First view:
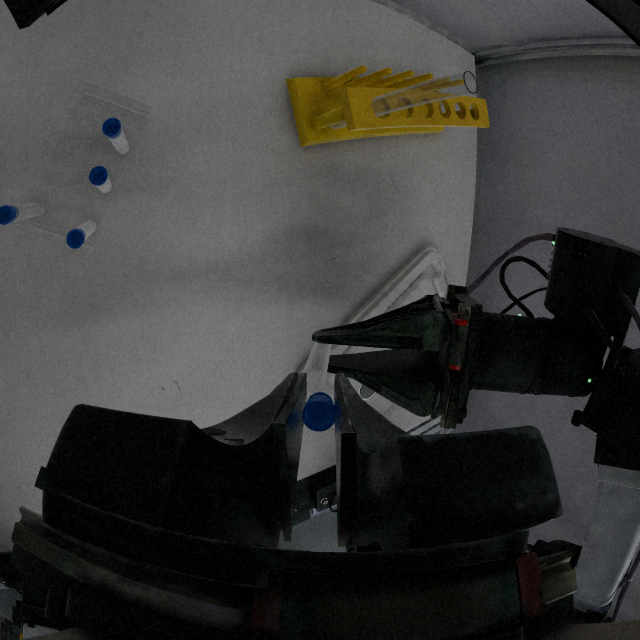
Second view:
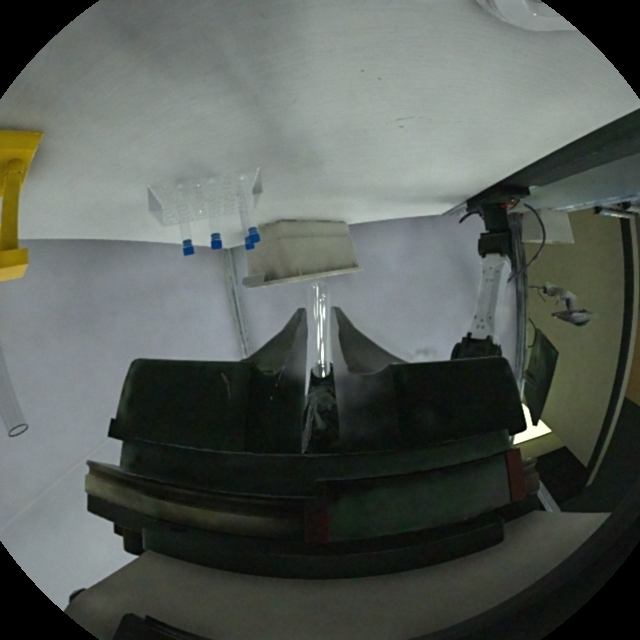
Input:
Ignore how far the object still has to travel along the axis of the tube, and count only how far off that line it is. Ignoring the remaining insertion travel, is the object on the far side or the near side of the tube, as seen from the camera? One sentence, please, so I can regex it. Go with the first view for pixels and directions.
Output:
It is on the far side.
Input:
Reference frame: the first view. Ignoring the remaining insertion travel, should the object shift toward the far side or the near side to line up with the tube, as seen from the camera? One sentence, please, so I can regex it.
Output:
It should shift toward the near side.
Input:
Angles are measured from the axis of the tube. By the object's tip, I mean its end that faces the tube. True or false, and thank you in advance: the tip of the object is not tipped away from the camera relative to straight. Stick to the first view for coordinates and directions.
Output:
False
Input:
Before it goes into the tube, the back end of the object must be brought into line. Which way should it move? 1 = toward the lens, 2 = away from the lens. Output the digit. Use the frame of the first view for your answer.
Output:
2
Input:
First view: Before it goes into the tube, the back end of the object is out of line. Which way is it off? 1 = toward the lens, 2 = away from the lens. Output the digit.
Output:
1
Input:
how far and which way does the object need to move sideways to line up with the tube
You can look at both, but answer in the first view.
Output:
5.6 mm left
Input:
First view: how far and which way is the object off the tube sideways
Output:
5.6 mm right
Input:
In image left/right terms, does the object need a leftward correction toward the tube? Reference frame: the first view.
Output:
Yes
